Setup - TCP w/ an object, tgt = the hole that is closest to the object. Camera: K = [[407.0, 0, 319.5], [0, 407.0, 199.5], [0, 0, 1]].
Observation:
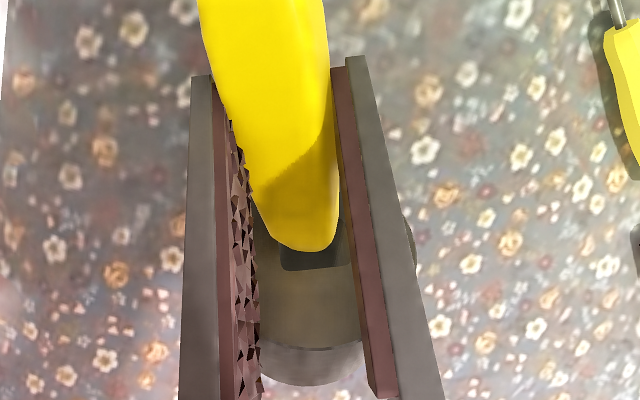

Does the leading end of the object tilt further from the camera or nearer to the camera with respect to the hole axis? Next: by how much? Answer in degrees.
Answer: nearer, 3°
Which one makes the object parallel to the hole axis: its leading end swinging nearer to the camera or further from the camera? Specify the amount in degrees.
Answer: further, 3°
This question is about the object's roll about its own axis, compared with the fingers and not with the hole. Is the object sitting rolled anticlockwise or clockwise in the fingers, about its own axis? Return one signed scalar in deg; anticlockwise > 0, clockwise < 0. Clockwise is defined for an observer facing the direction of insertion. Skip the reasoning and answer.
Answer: -16
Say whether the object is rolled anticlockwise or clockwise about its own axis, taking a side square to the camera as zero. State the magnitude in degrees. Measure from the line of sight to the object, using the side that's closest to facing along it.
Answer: clockwise, 21°
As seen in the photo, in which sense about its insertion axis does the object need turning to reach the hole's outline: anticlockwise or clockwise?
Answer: anticlockwise
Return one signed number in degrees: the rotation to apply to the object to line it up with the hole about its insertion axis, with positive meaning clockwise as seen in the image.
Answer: -19
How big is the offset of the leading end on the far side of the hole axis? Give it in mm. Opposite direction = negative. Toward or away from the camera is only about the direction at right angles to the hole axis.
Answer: -0.8
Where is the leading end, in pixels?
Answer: (307, 235)
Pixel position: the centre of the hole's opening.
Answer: (313, 243)
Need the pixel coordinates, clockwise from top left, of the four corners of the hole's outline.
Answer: (276, 222), (343, 216), (353, 264), (281, 272)
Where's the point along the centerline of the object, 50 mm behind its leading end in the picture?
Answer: (275, 76)
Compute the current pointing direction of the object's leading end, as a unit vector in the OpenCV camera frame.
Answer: [0.09, 0.63, 0.77]
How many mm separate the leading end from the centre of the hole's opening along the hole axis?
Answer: 5.0 mm
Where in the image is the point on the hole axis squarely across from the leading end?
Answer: (315, 233)
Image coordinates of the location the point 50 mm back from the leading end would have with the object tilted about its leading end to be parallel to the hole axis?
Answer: (321, 86)
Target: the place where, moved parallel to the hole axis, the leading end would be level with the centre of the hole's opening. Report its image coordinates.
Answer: (306, 245)
